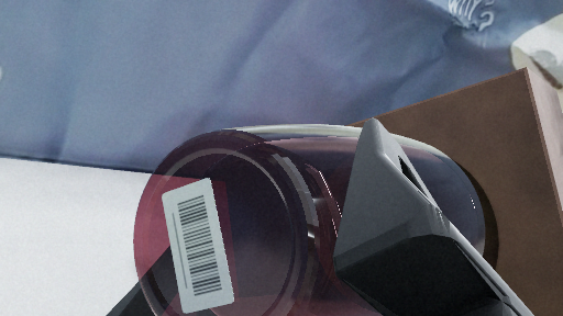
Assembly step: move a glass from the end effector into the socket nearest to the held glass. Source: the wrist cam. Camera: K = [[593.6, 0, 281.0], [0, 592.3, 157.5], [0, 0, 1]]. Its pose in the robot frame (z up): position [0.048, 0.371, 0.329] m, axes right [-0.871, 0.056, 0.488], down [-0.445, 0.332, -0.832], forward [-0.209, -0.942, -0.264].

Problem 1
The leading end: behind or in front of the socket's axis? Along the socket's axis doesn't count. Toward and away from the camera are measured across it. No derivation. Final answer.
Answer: behind
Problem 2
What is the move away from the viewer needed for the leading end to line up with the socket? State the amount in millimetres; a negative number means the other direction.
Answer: -1.0
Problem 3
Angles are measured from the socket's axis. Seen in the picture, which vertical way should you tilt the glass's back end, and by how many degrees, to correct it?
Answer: Up, 2°
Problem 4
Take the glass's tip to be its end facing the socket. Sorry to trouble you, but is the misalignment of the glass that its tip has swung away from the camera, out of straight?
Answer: Yes
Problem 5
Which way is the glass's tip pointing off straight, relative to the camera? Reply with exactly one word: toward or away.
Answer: away
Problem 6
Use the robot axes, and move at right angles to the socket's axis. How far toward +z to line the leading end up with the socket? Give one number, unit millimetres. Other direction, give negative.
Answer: -2.6
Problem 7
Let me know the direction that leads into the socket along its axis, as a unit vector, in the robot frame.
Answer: [-0.73, -0.68, 0.00]
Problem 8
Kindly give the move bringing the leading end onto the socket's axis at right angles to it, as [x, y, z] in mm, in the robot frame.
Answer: [-2.2, 2.4, -2.6]
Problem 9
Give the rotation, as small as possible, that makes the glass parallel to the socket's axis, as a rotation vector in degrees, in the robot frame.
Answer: [-2, 2, -7]
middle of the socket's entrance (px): [406, 238]
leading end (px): [390, 228]
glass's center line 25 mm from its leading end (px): [367, 230]
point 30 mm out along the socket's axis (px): [372, 238]
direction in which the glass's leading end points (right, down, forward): [0.50, 0.08, 0.86]
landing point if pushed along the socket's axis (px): [403, 228]
